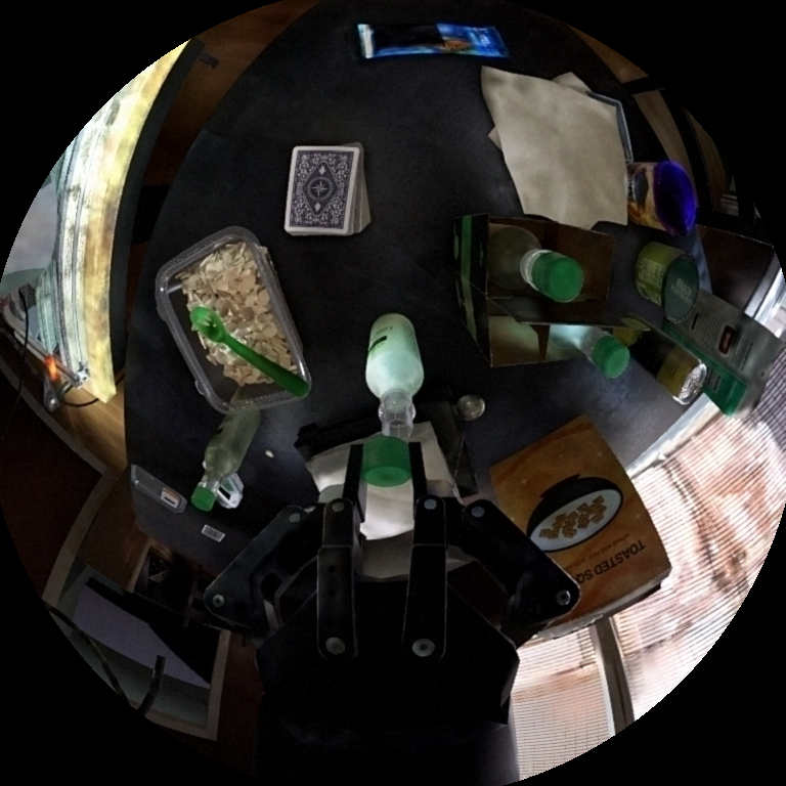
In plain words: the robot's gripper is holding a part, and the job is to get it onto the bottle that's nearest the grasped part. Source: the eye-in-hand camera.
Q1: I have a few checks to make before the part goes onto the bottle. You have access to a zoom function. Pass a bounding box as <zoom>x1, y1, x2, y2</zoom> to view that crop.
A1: <zoom>320, 350, 460, 490</zoom>
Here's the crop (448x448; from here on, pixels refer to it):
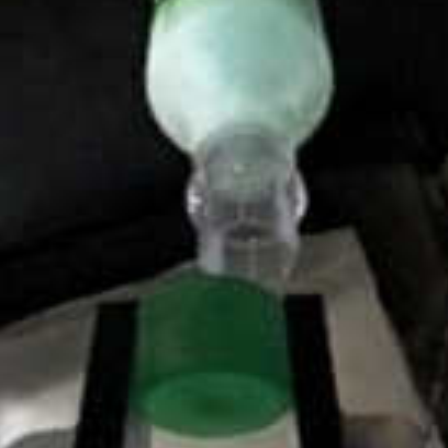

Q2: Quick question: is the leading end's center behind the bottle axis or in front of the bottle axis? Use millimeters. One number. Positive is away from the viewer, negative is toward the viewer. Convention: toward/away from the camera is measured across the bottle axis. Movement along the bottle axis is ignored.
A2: -12.9

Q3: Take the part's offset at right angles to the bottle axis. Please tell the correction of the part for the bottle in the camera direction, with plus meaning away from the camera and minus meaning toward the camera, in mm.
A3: +12.9 mm

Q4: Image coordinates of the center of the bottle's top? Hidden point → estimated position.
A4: (248, 256)

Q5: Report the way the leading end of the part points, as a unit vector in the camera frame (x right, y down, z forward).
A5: [-0.03, -0.71, 0.71]

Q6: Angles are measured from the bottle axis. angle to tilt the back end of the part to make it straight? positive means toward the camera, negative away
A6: +10°

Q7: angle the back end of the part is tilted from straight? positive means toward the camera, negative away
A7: -10°

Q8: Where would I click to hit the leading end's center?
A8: (211, 313)

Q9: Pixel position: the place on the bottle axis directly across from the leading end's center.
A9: (254, 361)

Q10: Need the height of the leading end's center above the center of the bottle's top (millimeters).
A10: 27.7 mm

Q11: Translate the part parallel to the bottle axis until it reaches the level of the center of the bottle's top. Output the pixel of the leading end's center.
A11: (211, 207)

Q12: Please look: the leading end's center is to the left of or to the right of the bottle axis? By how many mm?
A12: left, 6.9 mm
